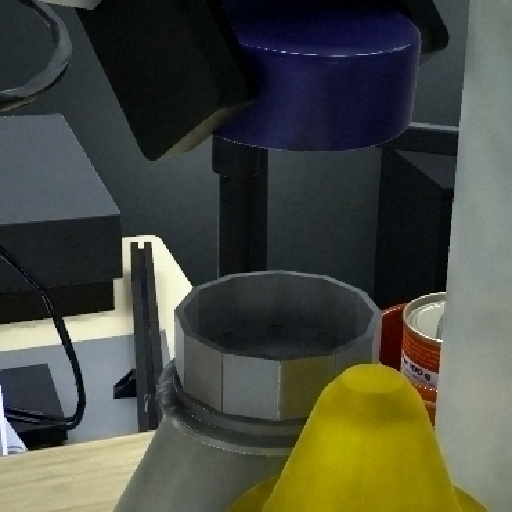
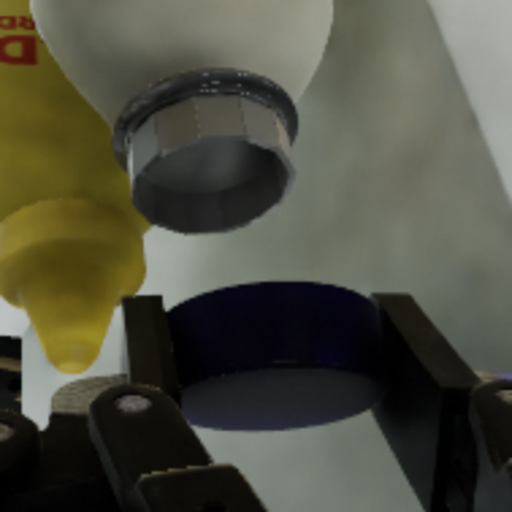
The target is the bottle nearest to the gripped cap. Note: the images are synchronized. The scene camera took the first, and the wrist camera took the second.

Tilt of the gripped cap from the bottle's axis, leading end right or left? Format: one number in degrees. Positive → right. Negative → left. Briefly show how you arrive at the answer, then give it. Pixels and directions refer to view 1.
Leading end at [287, 101]
10 mm back along its center line: [293, 41]
If it were straight, that would be at [289, 39]
The difference has a component of 4.1 px right
At about 6.41 px/mm, that's 4.1 / 6.41 = 0.6 mm
Its tail end leans asin(0.6 / 10) = 3° that way, so its leading end points left
Final answer: -3

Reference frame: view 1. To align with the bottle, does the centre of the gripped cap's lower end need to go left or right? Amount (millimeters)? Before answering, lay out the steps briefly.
Leading end at [287, 101], bottle at [279, 310]
Gap along the axis ≈ 34.4 mm
Pushed straight on, it lands at [283, 295]
Its miss has a component of 3.2 px right
Scale that way ≈ 5.91 px/mm
Offset = 3.2 / 5.91 = 0.5 mm
Final answer: left, 0.5 mm

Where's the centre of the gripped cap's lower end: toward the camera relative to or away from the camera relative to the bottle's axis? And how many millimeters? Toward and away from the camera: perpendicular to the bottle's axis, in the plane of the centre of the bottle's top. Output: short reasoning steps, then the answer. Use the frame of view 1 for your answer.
View 1: leading end at [287, 101], bottle at [279, 310]
View 2: leading end at [265, 325], bottle at [213, 188]
Let g be the gap along the axis, d the offset away from view 1's camera, and s the offset to the right in view 1
s ≈ 0.5 mm
In view 1 it looks 33.6 mm out along the axis: 0.9 g + 0.43 d = 33.6
In view 2 it looks 5.3 mm across the axis (right is positive): 0.85 d + 0.53 s = 5.3
Solving: g = 34.5 mm, d = 5.9 mm
Final answer: away, 5.9 mm

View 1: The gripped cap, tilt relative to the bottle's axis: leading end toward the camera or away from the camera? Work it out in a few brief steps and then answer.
Leading end at [287, 101]
10 mm back along its center line: [293, 41]
If it were straight, that would be at [289, 39]
The difference has a component of 1.5 px toward the camera
At about 1.19 px/mm, that's 1.5 / 1.19 = 1.3 mm
Its tail end leans asin(1.3 / 10) = 7° that way, so its leading end points away from the camera
Final answer: away
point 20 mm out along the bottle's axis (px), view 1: [282, 198]
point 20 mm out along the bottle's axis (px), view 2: [226, 270]
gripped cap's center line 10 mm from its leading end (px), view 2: [271, 379]
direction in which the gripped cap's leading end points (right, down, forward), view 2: [-0.02, -0.86, 0.51]
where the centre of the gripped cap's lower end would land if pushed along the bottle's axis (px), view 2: [237, 176]
